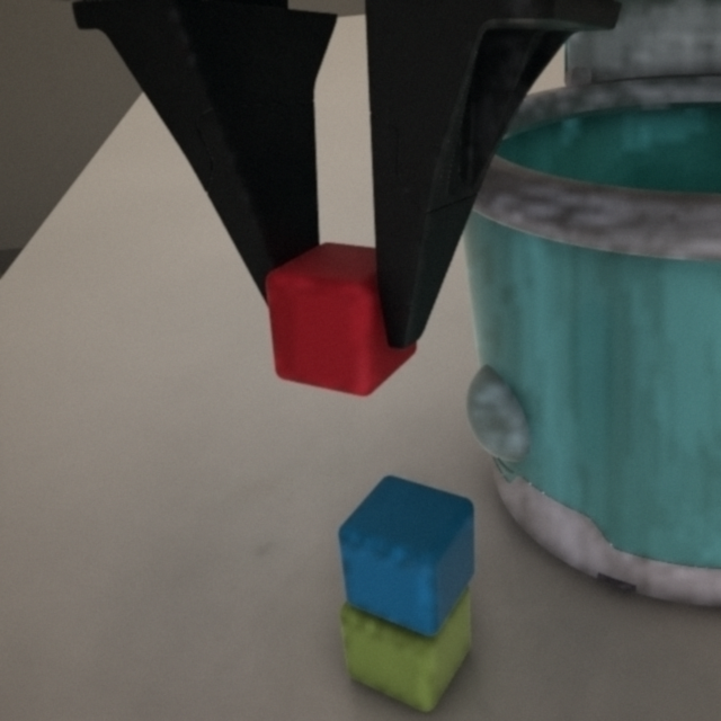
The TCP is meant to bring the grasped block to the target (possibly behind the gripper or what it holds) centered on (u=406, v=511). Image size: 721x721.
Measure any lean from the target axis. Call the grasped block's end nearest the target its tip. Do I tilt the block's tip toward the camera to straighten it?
No.
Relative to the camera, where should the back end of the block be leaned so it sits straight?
Toward the camera
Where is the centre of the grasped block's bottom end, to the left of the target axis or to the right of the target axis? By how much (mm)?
10.8 mm left
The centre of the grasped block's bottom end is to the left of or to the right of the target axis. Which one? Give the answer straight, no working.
Left
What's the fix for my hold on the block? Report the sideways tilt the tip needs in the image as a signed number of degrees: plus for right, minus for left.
2°
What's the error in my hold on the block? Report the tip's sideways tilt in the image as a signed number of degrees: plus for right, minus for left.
-2°
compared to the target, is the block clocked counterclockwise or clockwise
counterclockwise
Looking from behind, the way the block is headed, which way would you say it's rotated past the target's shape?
Counterclockwise.
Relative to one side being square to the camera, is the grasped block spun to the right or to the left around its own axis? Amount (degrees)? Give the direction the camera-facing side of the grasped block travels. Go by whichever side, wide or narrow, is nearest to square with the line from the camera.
31° left
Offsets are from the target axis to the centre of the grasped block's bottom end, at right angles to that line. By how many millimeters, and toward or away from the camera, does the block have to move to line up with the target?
8.3 mm toward the camera.
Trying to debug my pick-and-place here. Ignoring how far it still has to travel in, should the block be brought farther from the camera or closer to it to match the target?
Closer
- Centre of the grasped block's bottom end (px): (348, 368)
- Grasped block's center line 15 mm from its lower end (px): (344, 307)
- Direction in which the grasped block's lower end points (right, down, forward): [0.05, 0.90, 0.43]
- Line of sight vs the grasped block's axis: 64°
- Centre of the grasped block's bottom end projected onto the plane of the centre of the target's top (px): (361, 494)
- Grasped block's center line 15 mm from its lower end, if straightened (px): (342, 309)
